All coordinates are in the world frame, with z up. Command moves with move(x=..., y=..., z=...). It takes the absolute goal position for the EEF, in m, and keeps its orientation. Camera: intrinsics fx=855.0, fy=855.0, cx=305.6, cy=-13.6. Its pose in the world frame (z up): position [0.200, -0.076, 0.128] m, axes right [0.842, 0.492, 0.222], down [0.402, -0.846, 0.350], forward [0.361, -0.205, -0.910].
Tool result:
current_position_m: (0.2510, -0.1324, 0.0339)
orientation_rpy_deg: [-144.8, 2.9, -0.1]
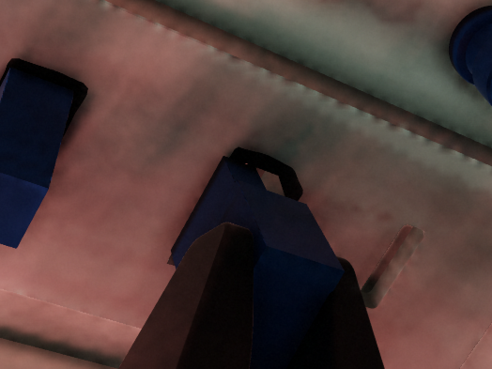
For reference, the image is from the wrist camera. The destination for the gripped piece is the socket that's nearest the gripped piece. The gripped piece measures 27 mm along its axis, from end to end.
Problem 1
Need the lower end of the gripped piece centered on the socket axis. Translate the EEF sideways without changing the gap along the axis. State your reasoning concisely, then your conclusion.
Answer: Now at (0.2510, -0.1324, 0.0339)
Move by (0.0041, -0.0005, 0.0000)
x: 0.2510 + 0.0041 = 0.2551
y: -0.1324 - 0.0005 = -0.1329
z: 0.0339 + 0.0000 = 0.0339
Final answer: move(x=0.2551, y=-0.1329, z=0.0339)
